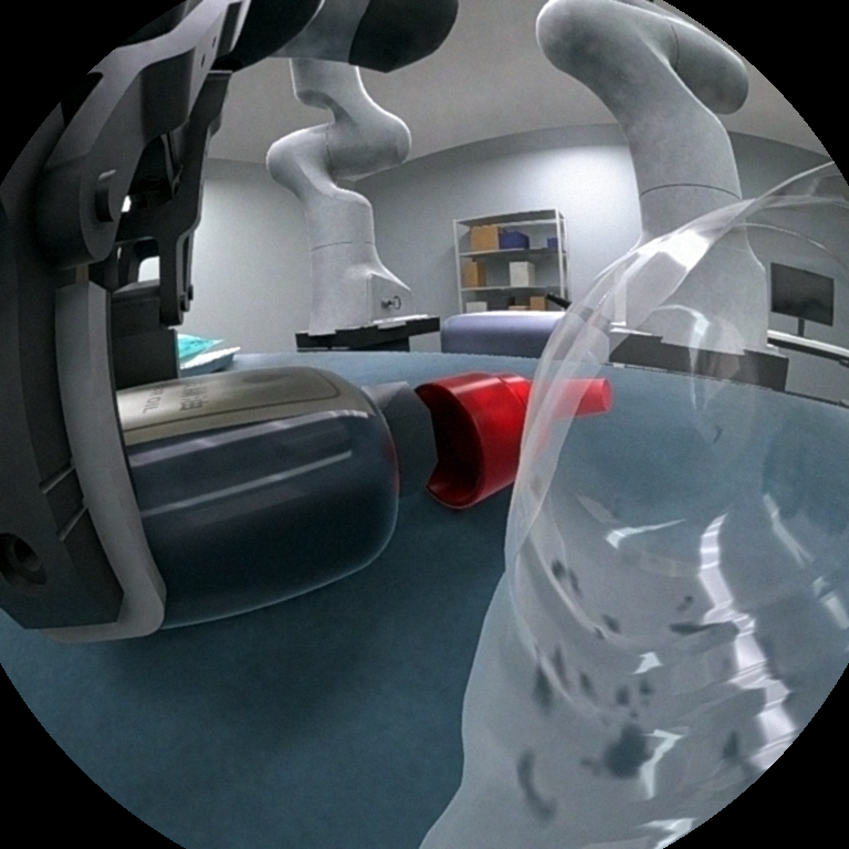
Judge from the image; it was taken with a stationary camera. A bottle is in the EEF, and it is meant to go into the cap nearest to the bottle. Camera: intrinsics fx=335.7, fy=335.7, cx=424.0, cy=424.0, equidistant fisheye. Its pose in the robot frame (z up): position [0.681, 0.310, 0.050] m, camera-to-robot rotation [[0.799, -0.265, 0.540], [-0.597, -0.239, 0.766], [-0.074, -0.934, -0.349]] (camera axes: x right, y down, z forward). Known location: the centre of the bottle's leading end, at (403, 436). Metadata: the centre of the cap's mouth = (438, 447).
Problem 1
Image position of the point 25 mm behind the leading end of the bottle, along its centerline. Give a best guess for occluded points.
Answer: (296, 459)
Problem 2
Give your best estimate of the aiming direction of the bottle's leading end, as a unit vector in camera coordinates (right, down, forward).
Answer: [0.81, -0.16, 0.56]
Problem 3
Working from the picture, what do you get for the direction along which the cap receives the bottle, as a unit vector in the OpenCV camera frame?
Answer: [0.80, -0.25, 0.55]
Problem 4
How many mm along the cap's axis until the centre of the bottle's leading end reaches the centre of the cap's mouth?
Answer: 8 mm
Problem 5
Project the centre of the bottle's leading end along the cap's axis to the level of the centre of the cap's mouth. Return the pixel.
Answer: (429, 428)
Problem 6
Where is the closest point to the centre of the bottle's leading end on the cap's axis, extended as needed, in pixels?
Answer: (411, 457)
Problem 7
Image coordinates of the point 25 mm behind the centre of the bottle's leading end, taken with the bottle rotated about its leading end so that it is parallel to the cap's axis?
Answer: (298, 470)
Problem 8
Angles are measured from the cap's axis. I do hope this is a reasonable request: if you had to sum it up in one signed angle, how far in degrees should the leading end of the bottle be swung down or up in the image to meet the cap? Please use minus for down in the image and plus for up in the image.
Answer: +5°
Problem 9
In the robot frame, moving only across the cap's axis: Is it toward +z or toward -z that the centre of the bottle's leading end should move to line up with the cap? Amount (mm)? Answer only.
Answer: 4 mm -z
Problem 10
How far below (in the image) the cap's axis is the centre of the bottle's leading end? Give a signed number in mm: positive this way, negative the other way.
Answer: -5
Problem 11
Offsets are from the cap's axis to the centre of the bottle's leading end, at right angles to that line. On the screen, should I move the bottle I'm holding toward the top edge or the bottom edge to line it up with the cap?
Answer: bottom
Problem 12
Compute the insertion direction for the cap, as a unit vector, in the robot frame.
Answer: [1.00, 0.00, -0.02]
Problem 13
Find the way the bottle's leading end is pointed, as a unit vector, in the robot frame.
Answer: [0.99, -0.02, -0.10]
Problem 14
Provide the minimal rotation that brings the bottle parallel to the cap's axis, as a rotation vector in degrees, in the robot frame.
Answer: [0, -5, 1]
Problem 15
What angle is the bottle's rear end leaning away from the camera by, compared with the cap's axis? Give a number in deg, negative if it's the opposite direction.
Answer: -2
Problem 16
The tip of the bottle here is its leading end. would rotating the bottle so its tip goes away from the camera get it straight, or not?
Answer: no
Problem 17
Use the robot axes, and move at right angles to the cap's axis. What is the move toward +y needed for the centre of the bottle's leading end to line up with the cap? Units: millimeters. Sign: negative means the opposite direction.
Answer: -3
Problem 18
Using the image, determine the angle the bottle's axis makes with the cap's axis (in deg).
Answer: 5
